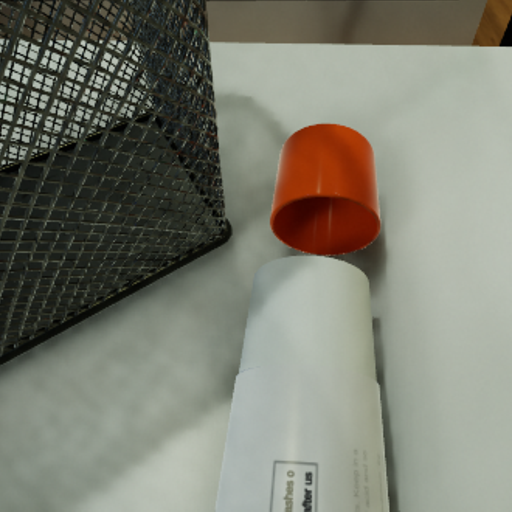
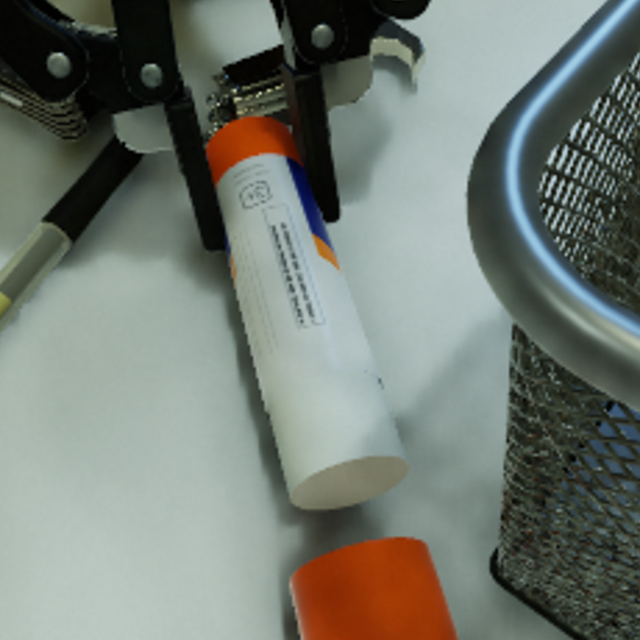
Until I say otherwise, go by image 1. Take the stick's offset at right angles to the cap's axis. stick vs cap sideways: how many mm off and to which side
3 mm, left
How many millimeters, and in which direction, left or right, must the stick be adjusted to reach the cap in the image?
3 mm, right
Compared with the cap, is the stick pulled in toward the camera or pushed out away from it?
Pulled in
